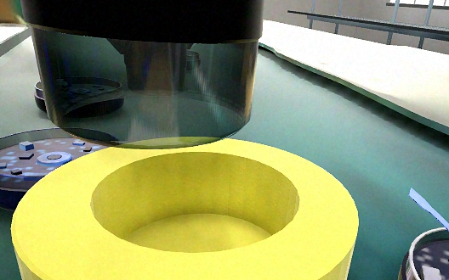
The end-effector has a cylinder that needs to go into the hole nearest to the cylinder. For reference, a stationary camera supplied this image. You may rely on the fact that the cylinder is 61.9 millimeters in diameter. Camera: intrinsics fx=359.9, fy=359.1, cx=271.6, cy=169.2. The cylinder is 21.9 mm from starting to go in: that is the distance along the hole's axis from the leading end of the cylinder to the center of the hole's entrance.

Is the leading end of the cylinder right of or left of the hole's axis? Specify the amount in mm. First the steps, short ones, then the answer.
Leading end at (158, 117), hole at (200, 189)
Gap along the axis ≈ 21.9 mm
Pushed straight in, it lands at (160, 179)
Its miss has a component of 40.0 px left
Scale that way ≈ 3.07 px/mm
Offset = 40.0 / 3.07 = 13.0 mm
Answer: Left, 13.0 mm
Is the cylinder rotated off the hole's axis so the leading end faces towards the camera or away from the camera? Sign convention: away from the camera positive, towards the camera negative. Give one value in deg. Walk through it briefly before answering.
If it were straight, the cylinder would be seen about 73° from end-on
It's seen about 73° from end-on
Its rear end leans 73 - 73 = 0°
Answer: 0
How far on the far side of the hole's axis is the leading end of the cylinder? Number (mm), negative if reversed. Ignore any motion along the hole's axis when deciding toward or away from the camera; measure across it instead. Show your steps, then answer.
Leading end at (158, 117), hole at (200, 189)
Gap along the axis ≈ 21.9 mm
Pushed straight in, it lands at (160, 179)
Its miss has a component of 11.3 px away from the camera
Scale that way ≈ 1.38 px/mm
Offset = 11.3 / 1.38 = 8.2 mm
Answer: 8.2
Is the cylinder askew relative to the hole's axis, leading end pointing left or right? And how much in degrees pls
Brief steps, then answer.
Leading end at (158, 117)
30 mm back along its center line: (153, 14)
If it were straight, that would be at (153, 15)
The difference has a component of 0.5 px left
At about 3.75 px/mm, that's 0.5 / 3.75 = 0.1 mm
Its rear end leans asin(0.1 / 30) = 0° that way
Answer: 0°
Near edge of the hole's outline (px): (208, 252)
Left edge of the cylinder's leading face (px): (58, 116)
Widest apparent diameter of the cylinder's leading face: 192 px
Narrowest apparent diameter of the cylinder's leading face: 55 px
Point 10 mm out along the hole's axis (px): (201, 162)
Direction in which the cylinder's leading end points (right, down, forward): [-0.09, 0.91, 0.41]
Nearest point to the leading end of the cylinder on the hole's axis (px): (201, 126)
